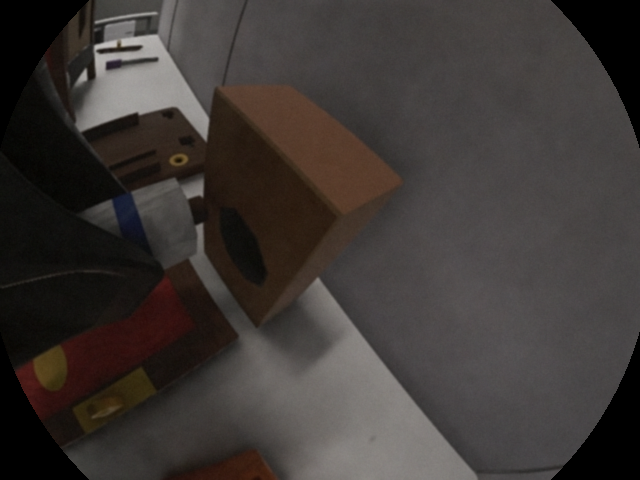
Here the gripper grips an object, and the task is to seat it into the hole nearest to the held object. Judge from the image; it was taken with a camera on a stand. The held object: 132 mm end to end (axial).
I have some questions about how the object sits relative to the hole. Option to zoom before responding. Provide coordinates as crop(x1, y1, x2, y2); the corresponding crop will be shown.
crop(20, 90, 280, 350)
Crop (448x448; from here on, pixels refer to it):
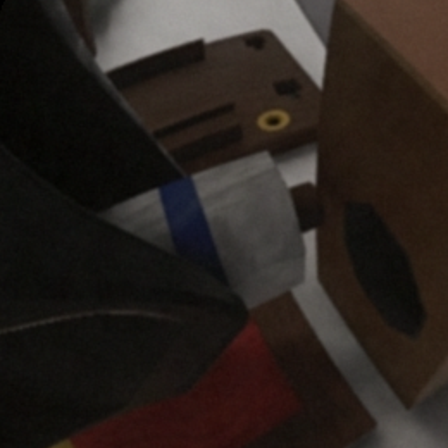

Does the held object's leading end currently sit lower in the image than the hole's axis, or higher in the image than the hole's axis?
higher

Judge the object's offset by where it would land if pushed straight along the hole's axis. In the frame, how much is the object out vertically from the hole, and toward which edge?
17 mm, toward the top edge

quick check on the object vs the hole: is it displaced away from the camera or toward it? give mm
away from the camera, 1 mm

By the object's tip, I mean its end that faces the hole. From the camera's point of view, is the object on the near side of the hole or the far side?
The far side.

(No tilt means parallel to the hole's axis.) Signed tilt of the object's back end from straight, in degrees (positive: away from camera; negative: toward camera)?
-4.2°

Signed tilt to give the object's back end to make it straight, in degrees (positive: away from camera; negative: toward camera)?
+4.2°

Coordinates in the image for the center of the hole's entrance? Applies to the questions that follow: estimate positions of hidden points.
(379, 272)

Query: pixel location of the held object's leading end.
(315, 203)

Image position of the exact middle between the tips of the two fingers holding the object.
(178, 271)

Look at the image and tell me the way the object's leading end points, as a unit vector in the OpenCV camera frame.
[0.62, -0.37, 0.69]

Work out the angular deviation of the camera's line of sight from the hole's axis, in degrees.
69.2

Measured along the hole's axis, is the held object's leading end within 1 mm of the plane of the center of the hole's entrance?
no

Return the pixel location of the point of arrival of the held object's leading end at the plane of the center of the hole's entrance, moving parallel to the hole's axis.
(343, 192)

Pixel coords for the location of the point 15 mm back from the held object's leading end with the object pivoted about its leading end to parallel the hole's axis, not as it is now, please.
(244, 233)
